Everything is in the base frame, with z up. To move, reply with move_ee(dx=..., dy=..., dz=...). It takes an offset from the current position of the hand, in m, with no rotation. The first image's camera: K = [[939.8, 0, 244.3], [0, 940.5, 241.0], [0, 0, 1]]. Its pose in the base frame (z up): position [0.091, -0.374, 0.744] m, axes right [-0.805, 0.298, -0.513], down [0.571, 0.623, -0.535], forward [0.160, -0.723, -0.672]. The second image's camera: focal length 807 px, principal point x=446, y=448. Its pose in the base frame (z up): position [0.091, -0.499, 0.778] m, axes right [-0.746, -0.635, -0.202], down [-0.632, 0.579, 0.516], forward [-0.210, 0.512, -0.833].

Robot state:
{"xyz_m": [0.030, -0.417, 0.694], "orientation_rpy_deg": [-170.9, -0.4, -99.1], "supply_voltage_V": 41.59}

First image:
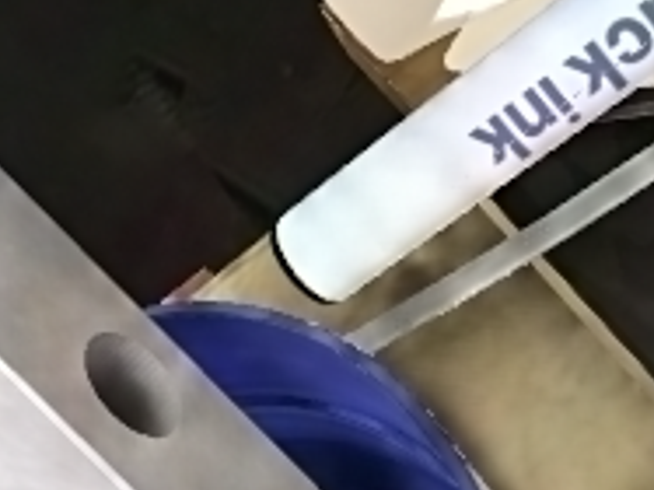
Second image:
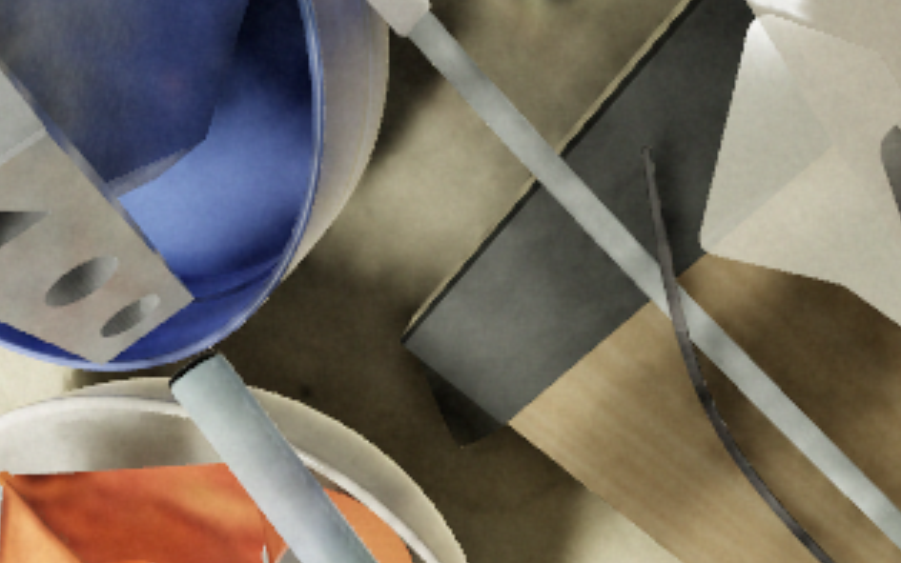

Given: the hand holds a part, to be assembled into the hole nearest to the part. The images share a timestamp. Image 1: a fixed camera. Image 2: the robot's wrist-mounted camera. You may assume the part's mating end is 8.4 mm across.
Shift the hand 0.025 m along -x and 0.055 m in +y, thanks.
move_ee(dx=-0.025, dy=0.055, dz=0.000)
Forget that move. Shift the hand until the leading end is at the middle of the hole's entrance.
move_ee(dx=0.017, dy=0.000, dz=0.000)
